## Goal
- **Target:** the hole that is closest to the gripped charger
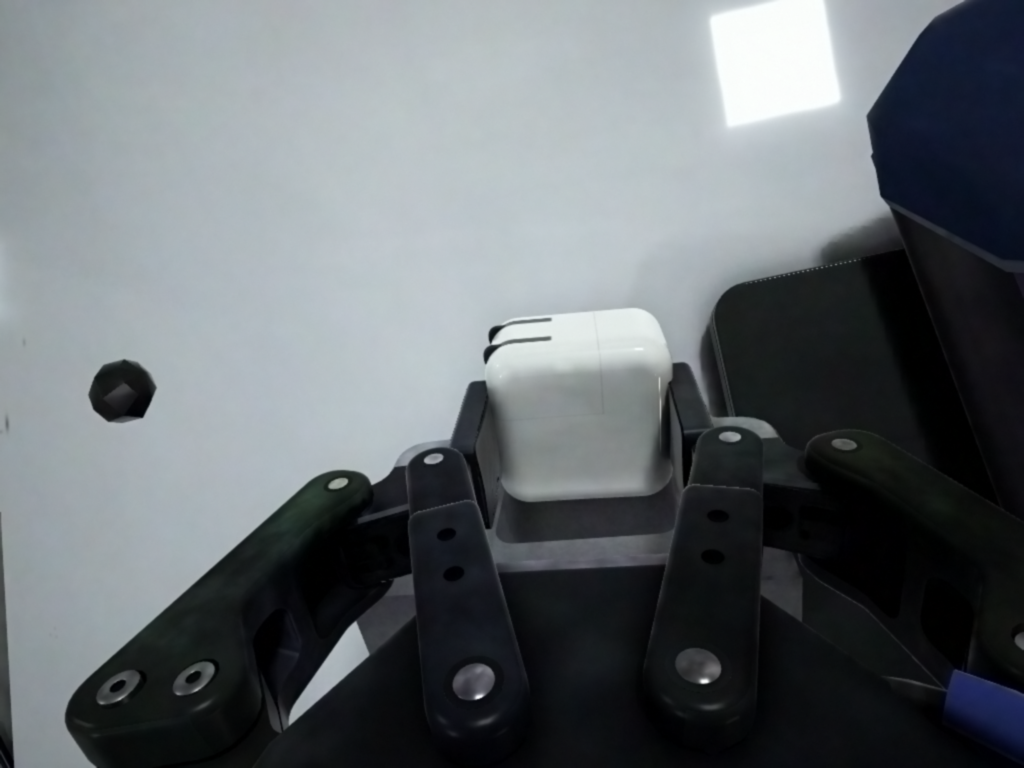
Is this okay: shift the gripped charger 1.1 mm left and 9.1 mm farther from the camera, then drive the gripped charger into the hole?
Not yet. That move goes the wrong way. Swing the gripped charger's tail end 4° left, pivoting on its leading end. Roll it 3° clockwise, as seen from its tail end. Shift the gripped charger 1.1 mm left and 9.1 mm closer to the camera. Then slide it straight in.
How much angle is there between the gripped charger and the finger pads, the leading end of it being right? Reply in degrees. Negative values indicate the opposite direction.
-1
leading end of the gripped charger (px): [585, 475]
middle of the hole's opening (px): [585, 500]
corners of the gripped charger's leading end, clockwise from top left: [519, 455], [649, 446], [662, 499], [514, 507]
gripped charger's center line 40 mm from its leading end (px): [575, 345]
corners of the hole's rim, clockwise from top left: [507, 475], [669, 461], [682, 532], [492, 545]
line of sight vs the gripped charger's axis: 55°
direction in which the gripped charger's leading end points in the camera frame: [0.12, 0.89, 0.45]
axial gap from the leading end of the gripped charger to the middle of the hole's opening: 1.8 mm
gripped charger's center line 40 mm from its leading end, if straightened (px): [563, 346]
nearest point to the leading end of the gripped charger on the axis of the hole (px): [584, 495]
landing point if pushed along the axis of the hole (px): [586, 480]
